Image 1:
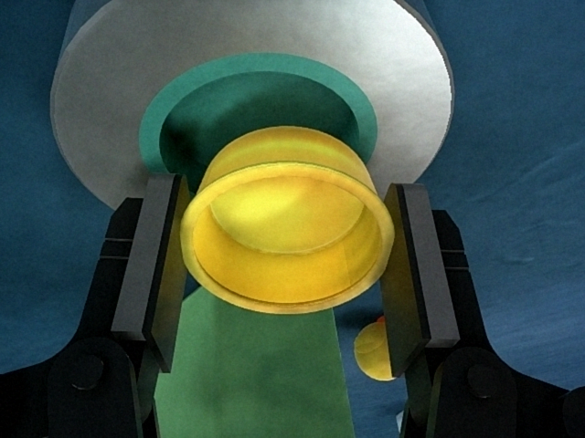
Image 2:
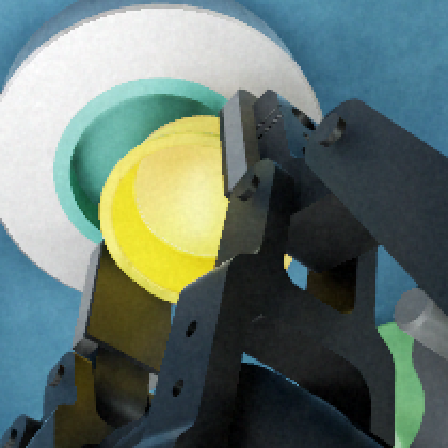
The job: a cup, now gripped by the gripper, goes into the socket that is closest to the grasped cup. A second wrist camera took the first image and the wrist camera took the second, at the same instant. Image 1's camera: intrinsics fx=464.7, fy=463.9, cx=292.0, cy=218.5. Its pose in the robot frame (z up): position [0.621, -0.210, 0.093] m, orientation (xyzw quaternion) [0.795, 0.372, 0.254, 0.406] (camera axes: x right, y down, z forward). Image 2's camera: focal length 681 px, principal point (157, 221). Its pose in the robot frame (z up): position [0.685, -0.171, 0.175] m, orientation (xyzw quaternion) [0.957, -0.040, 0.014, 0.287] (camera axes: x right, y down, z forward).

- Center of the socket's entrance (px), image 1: (261, 151)
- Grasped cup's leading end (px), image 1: (287, 196)
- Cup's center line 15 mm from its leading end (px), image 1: (287, 239)
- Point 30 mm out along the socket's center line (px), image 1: (271, 265)
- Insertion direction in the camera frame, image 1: [-0.10, -0.83, 0.54]
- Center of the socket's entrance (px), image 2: (158, 176)
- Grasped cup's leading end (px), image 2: (207, 190)
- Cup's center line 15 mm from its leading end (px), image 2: (198, 219)
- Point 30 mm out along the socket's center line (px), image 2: (164, 242)
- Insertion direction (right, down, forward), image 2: [-0.05, -0.55, 0.84]
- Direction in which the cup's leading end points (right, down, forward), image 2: [0.20, -0.49, 0.85]
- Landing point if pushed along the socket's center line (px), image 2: (205, 180)
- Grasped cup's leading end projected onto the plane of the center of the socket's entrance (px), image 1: (285, 179)

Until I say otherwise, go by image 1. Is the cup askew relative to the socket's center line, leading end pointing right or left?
Right

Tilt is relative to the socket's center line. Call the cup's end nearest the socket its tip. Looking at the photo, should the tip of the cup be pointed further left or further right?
It should be pointed further left.

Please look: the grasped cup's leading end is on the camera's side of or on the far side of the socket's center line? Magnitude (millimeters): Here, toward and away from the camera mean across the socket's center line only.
Far side, 11.5 mm

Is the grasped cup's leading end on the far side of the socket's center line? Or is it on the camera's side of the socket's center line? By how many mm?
Far side, 11.5 mm

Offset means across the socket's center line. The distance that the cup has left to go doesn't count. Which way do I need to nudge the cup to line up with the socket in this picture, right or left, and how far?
Left, 5.1 mm

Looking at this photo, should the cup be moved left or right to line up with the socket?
It should be moved left.

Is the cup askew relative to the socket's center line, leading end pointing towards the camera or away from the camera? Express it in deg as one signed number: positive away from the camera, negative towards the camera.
14.1

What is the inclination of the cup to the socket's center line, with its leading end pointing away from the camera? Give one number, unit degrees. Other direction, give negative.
14.1

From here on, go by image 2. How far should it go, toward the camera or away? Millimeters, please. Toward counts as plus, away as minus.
+3.5 mm

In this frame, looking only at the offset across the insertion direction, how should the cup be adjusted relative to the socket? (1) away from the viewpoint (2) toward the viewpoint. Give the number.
2
